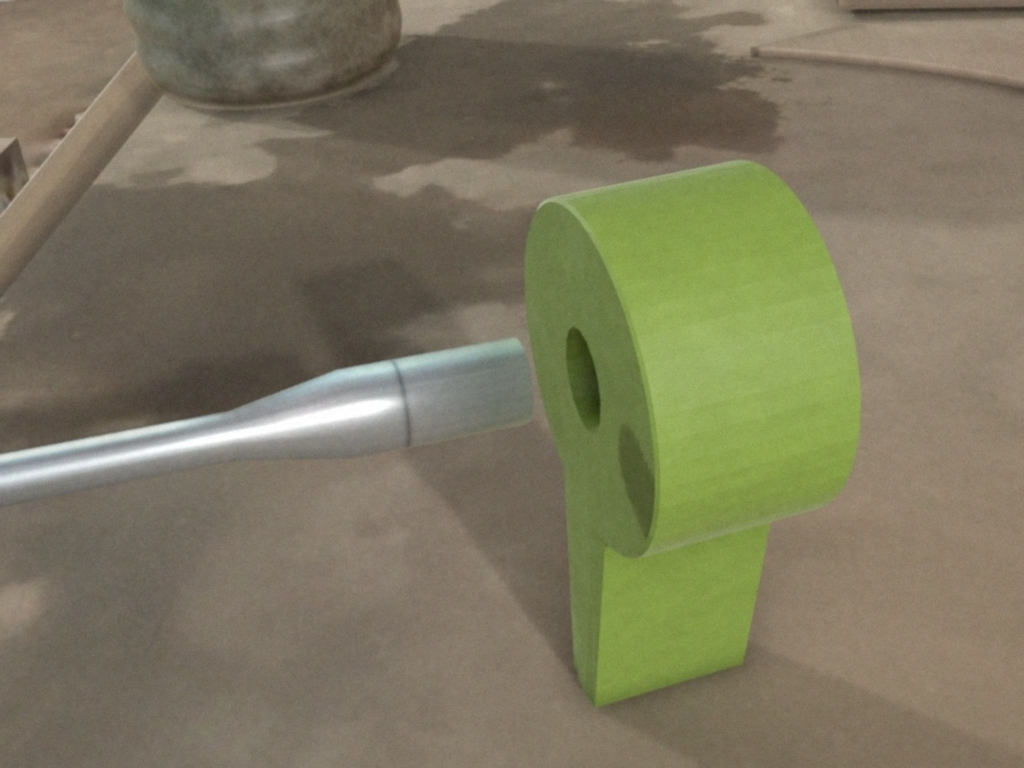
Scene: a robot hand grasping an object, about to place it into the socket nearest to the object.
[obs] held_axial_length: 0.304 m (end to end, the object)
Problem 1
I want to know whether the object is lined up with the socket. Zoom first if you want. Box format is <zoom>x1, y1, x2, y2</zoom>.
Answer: <zoom>210, 90, 640, 520</zoom>
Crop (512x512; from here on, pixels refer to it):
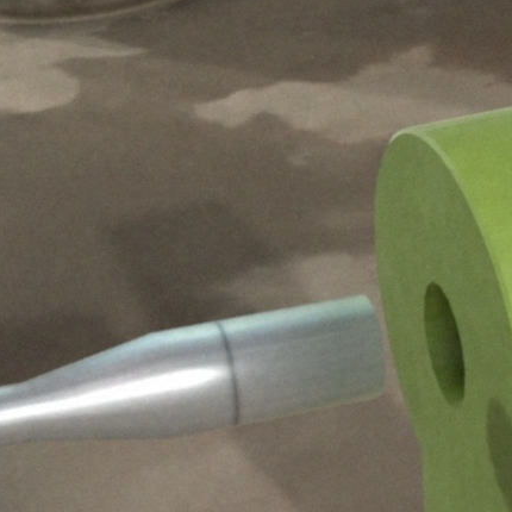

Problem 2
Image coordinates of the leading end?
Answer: (371, 345)

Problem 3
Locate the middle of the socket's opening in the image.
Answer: (443, 345)

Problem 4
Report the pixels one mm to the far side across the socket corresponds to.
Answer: 1.9

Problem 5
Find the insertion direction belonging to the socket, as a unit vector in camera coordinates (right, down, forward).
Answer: [0.95, -0.22, 0.23]

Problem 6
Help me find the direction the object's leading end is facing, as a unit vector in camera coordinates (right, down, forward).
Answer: [0.95, -0.21, 0.24]

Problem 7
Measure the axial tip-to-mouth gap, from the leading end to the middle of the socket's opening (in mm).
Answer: 12.2

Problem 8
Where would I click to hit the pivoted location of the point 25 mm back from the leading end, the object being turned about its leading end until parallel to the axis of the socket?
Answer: (197, 386)

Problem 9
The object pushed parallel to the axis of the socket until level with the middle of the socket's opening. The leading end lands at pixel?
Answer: (453, 326)

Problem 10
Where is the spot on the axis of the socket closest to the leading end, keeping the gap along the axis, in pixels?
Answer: (364, 364)

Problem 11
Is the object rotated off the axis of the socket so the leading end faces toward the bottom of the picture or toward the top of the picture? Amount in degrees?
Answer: 1 deg down

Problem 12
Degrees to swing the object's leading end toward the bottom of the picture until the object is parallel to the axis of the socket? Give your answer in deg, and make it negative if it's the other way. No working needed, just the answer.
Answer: -1

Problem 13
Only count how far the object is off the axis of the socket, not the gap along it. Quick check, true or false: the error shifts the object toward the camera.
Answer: True

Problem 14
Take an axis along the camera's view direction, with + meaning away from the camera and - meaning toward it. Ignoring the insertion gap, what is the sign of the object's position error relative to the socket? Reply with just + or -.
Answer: -
